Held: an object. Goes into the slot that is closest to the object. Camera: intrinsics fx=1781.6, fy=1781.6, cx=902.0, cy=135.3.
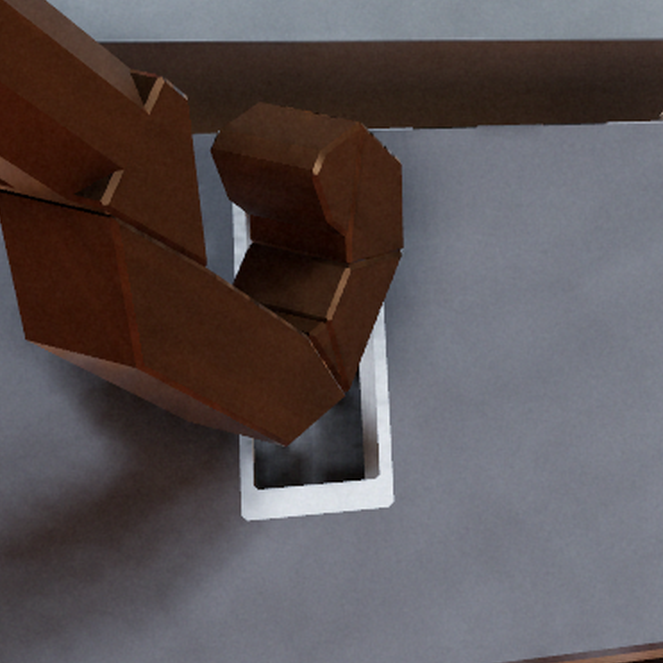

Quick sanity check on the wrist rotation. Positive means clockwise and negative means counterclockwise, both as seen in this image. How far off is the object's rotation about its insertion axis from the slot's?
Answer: 24°
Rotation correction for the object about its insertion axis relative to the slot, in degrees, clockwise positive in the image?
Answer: -24
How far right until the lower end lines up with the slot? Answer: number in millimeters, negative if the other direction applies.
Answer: -0.9
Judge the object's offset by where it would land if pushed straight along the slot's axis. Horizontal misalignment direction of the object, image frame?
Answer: right
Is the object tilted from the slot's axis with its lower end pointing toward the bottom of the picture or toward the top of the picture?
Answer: Down
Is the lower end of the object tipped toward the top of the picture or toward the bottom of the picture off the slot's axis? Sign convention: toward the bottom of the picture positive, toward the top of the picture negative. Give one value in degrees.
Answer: 4
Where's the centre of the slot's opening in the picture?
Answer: (311, 339)
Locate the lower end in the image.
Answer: (327, 310)
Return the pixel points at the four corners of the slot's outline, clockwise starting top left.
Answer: (245, 204), (366, 199), (380, 478), (253, 490)
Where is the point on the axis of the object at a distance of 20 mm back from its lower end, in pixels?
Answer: (189, 210)
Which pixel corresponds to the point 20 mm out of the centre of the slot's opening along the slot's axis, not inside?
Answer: (317, 277)
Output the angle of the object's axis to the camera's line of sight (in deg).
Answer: 31
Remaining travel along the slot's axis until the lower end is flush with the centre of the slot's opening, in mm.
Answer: Can't tell exactly when looking along the axis: probably 0 to 13 mm. A look from the side would help.
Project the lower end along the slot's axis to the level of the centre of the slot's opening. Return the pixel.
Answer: (324, 340)
